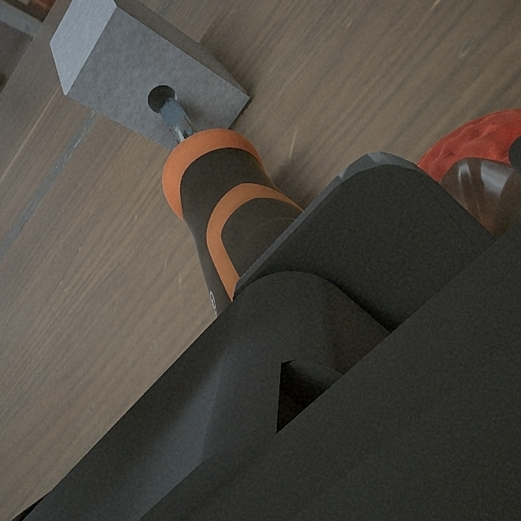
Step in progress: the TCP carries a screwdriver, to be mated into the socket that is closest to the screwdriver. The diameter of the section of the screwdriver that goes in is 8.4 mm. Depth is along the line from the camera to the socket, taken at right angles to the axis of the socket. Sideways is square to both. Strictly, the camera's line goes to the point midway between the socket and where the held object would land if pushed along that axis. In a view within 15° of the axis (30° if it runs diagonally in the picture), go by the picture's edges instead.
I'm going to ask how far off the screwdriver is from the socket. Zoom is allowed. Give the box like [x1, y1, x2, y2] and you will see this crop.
[110, 60, 210, 160]
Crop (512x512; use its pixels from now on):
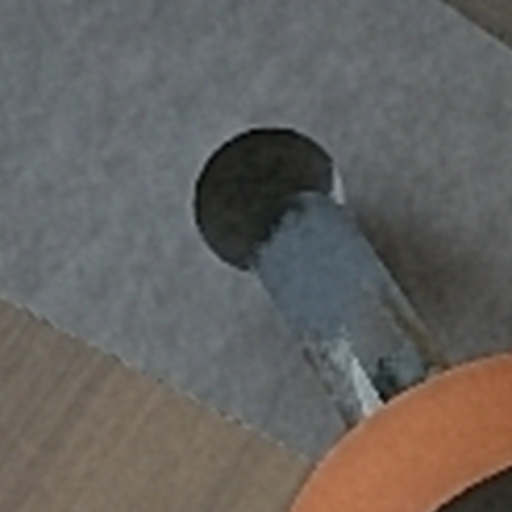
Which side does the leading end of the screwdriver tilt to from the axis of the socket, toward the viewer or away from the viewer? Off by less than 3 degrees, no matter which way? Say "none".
none
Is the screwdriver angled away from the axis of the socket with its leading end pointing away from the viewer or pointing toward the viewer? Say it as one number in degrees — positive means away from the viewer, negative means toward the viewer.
-2
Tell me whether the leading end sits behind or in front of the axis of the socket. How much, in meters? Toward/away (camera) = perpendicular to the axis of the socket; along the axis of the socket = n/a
0.0035 m behind
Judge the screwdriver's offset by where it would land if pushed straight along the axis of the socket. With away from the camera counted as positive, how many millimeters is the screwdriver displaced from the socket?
3.5 mm
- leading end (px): [302, 243]
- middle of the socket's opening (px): [269, 201]
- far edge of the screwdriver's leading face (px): [328, 286]
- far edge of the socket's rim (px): [306, 262]
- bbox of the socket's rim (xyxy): [193, 127, 342, 273]
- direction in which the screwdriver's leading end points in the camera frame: [-0.39, -0.63, 0.68]
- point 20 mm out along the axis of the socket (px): [338, 316]
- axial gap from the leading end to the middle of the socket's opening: 0.0014 m
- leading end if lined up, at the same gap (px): [273, 209]
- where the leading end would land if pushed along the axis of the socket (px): [297, 236]
